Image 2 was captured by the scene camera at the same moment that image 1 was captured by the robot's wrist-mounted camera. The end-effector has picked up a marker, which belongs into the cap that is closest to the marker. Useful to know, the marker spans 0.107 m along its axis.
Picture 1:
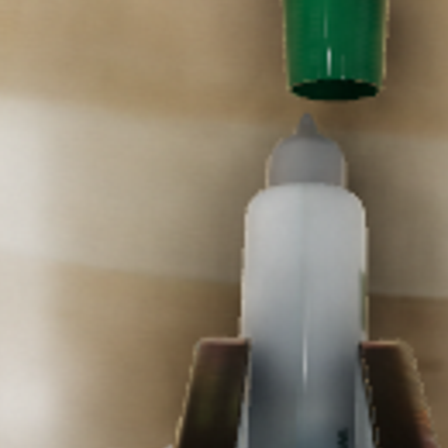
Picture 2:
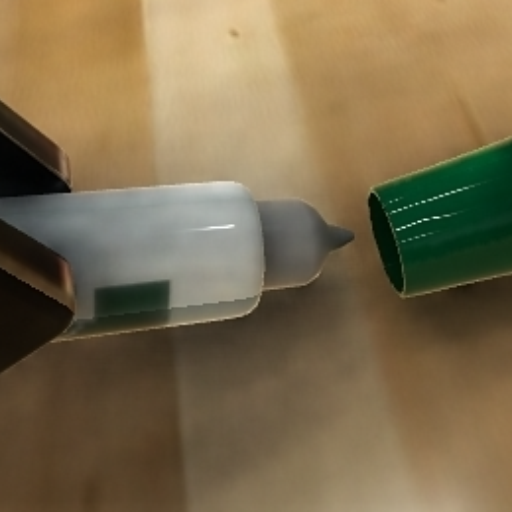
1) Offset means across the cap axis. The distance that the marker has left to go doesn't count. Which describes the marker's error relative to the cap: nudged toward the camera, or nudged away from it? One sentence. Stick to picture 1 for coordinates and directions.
It's nudged away from the camera.
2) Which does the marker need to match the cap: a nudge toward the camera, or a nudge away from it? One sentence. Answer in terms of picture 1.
It needs a nudge toward the camera.
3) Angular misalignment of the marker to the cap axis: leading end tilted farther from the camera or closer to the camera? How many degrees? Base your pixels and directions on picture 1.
farther, 15 degrees
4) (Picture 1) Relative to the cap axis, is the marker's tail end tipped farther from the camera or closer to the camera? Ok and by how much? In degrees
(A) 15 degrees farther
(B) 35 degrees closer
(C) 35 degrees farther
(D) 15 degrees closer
D
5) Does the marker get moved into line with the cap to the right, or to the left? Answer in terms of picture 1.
right
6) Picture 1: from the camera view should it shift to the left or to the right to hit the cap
to the right
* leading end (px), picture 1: [306, 114]
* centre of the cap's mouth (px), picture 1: [334, 90]
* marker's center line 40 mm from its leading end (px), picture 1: [302, 365]
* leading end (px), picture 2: [353, 235]
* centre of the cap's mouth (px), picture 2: [385, 242]
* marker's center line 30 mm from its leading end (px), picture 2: [135, 257]
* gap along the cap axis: 3.3 mm
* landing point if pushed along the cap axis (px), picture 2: [375, 229]
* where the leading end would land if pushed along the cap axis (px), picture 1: [307, 93]
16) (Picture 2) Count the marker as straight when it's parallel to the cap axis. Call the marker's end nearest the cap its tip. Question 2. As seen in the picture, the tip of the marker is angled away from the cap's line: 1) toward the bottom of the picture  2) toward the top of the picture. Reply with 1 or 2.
1
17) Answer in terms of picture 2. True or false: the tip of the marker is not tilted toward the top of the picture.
True
